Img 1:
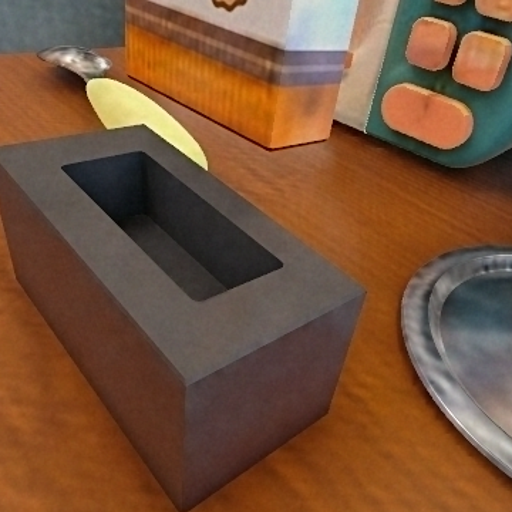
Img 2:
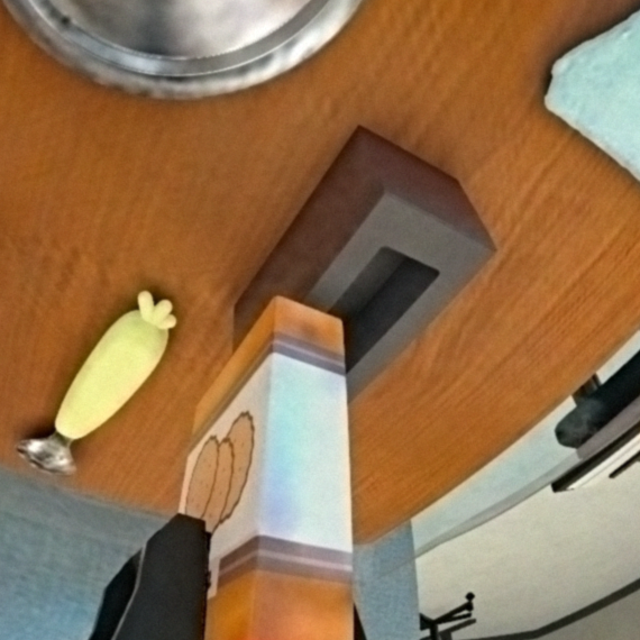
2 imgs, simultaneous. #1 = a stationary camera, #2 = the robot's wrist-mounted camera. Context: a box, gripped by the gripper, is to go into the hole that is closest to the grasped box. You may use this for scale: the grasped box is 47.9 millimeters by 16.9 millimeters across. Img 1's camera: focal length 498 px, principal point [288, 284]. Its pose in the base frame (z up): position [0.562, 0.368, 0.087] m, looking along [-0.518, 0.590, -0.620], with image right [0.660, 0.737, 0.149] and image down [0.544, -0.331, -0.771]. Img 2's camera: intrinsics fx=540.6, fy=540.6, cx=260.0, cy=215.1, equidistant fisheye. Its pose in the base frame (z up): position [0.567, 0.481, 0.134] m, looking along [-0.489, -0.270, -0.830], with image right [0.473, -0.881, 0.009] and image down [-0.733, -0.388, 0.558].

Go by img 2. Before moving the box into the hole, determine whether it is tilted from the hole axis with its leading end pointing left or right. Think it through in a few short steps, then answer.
Leading end at [263, 365]
50 mm back along its center line: [245, 561]
If it were straight, that would be at [266, 561]
The difference has a component of 20.2 px left
At about 5.3 px/mm, that's 20.2 / 5.3 = 3.8 mm
Its tail end leans asin(3.8 / 50) = 4° that way, so its leading end points right
Answer: Right
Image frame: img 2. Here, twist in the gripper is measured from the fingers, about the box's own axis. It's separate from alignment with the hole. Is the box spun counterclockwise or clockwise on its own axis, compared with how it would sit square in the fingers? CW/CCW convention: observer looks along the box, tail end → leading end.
Counterclockwise
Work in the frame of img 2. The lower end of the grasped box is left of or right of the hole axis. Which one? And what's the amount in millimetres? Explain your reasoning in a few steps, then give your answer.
Leading end at [263, 365], hole at [356, 324]
Gap along the axis ≈ 12.5 mm
Pushed straight in, it lands at [262, 329]
Its miss has a component of 93.7 px left
Scale that way ≈ 3.84 px/mm
Offset = 93.7 / 3.84 = 24.4 mm
Answer: Left, 24.4 mm
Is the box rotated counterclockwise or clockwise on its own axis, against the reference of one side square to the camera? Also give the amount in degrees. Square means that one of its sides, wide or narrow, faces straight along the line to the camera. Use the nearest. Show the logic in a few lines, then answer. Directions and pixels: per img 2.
Across its leading end, its midline runs from [231, 354] to [293, 376]
Square to the camera, that would run from [228, 362] to [297, 368]
So it's rolled about 23° clockwise
Answer: Clockwise, 23°
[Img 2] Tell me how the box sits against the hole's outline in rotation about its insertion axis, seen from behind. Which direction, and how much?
Counterclockwise, 3 degrees
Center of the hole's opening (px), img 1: [163, 212]
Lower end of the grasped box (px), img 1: [220, 108]
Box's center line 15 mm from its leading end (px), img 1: [227, 31]
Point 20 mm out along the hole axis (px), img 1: [163, 107]
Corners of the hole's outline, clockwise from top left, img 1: [58, 166], [142, 150], [287, 265], [196, 303]
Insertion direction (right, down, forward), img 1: [-0.15, 0.77, 0.62]
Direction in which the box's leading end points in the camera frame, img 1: [-0.17, 0.81, 0.56]
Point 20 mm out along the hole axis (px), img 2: [367, 384]
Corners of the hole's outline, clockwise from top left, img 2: [383, 244], [442, 272], [333, 387], [278, 369]
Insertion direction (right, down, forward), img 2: [-0.01, -0.56, 0.83]
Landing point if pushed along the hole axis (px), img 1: [217, 163]
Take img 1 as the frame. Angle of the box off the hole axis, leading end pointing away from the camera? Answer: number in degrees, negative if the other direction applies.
-4
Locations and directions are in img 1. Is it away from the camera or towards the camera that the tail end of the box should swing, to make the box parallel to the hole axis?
Towards
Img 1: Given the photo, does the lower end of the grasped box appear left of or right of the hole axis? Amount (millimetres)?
Right, 10.4 mm
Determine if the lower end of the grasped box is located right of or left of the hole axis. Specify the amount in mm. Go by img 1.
Right, 10.4 mm
